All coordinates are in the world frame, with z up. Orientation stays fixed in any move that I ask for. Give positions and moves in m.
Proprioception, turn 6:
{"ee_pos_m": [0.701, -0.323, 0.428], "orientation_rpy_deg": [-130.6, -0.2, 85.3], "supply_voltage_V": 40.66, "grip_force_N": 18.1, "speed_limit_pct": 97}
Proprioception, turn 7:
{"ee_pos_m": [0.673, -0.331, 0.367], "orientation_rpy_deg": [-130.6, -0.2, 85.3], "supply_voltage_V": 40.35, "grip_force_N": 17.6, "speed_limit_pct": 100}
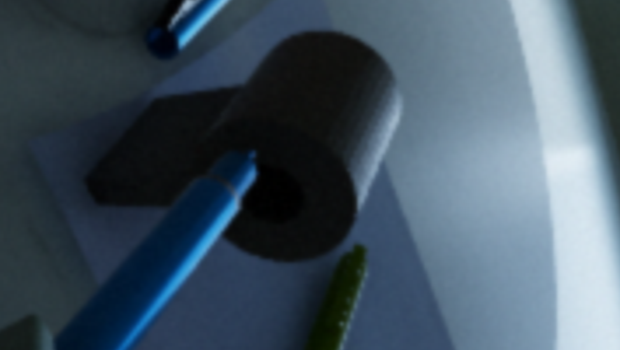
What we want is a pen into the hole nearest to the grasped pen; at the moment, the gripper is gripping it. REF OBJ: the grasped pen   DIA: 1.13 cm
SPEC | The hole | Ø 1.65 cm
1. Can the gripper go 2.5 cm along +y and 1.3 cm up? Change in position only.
[0.000, 0.025, 0.013]
